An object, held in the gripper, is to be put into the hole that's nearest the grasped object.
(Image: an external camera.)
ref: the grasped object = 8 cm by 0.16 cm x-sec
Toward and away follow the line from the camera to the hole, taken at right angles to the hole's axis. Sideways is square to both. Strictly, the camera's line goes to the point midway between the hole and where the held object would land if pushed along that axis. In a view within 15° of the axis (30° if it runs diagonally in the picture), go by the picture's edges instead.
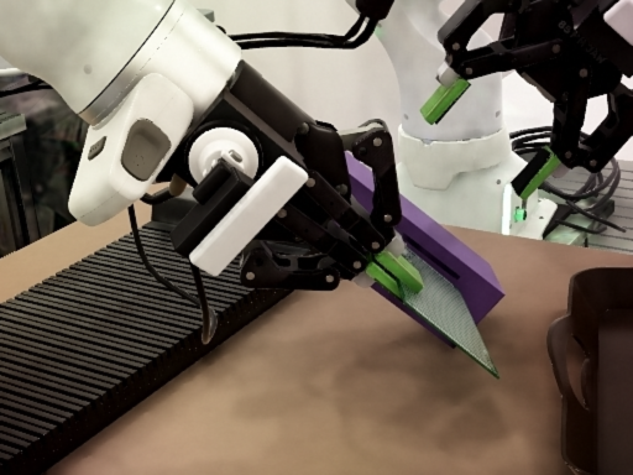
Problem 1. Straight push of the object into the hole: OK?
Not yet. Roll the object 2.3° anticlockwise, as seen from its back end. Shift the object 2 mm to the right and 3 mm further from the camera. Then push it straight in.
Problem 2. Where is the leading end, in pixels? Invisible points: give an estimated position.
(418, 257)
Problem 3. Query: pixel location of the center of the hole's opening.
(416, 245)
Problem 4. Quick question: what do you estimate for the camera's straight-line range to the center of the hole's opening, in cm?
82.0 cm
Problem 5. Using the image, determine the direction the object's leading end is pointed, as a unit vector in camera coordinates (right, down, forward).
[-0.09, -0.40, 0.91]
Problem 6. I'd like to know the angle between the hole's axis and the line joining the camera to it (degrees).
24.6°
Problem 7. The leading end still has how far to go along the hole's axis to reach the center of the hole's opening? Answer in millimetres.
25 mm
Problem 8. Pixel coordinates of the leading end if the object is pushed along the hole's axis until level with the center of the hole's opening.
(412, 242)
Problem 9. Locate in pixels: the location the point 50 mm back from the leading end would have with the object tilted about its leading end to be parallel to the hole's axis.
(429, 287)
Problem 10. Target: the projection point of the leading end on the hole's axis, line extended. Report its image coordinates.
(421, 260)
